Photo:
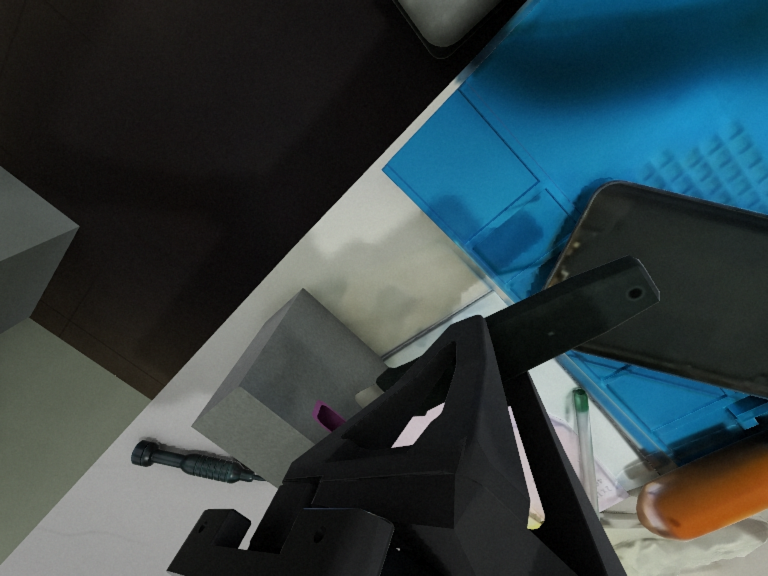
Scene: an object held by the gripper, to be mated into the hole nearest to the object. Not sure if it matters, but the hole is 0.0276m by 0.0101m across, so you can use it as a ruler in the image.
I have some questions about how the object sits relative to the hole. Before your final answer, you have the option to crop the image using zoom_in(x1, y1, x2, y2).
zoom_in(230, 270, 510, 550)
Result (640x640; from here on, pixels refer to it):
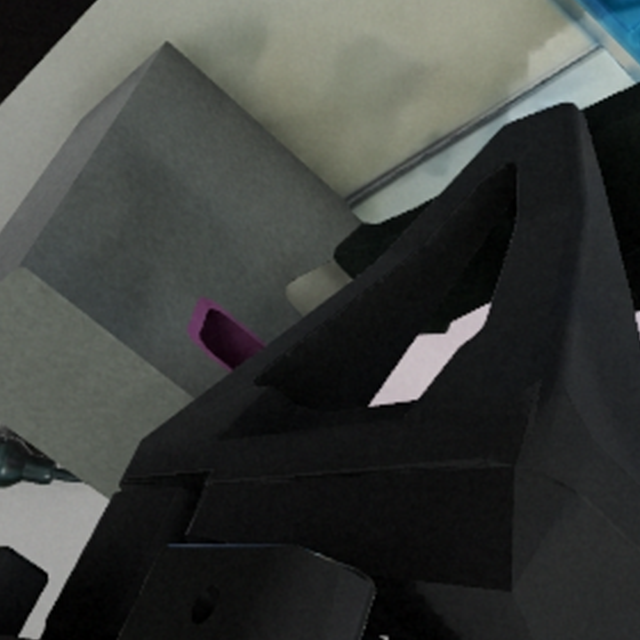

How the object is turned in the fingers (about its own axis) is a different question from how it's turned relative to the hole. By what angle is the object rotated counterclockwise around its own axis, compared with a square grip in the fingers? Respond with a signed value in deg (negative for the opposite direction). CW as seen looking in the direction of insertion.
1

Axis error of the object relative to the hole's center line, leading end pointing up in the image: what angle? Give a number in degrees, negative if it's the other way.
6

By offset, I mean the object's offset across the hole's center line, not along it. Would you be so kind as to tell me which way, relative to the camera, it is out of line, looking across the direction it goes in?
Away from the camera

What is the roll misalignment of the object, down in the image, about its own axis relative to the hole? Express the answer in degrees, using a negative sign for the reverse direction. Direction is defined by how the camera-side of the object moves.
2

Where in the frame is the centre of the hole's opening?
(255, 362)

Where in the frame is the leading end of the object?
(311, 323)

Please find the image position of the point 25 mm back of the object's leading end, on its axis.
(412, 274)

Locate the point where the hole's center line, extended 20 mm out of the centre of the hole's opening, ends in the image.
(324, 318)

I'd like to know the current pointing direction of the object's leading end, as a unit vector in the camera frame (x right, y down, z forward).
[-0.75, 0.48, 0.44]

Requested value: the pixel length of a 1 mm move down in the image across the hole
5.2

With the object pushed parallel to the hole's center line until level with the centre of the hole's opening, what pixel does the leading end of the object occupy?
(259, 356)

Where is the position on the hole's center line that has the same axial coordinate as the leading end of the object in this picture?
(307, 328)
